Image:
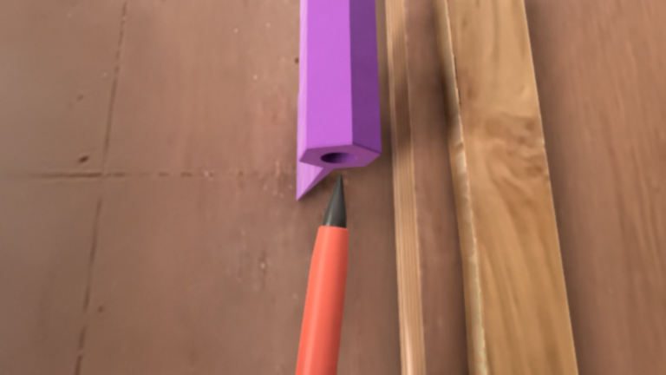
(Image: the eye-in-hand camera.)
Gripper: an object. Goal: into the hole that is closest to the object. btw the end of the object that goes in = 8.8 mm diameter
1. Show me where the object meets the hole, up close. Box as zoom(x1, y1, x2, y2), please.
zoom(200, 50, 420, 270)
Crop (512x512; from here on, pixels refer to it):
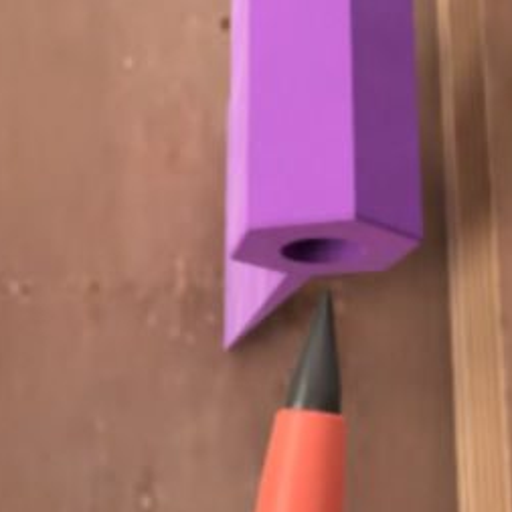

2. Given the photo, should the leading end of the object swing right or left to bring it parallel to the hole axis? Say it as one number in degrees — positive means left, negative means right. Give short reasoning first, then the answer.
Leading end at (327, 289)
10 mm back along its center line: (316, 380)
If it were straight, that would be at (328, 381)
The difference has a component of 12.3 px left
At about 9.49 px/mm, that's 12.3 / 9.49 = 1.3 mm
Its back end leans asin(1.3 / 10) = 7° that way, so its leading end points right
Answer: 7

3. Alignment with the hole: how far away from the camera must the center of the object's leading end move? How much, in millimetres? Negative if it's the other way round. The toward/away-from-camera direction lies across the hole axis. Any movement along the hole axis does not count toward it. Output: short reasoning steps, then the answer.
Leading end at (327, 289), hole at (322, 251)
Gap along the axis ≈ 5.0 mm
Pushed straight in, it lands at (326, 244)
Its miss has a component of 6.7 px towards the camera
Scale that way ≈ 2.73 px/mm
Offset = 6.7 / 2.73 = 2.5 mm
Answer: 2.5

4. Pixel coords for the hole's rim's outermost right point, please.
(366, 250)

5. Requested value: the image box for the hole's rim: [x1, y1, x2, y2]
[279, 237, 365, 263]

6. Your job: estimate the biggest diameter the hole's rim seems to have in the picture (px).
86

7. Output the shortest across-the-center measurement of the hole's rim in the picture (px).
26

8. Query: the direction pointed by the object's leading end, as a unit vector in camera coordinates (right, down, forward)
[0.12, -0.97, 0.22]

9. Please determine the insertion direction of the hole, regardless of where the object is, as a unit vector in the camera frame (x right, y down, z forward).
[-0.01, -0.98, 0.21]

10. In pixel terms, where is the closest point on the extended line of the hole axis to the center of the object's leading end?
(323, 294)
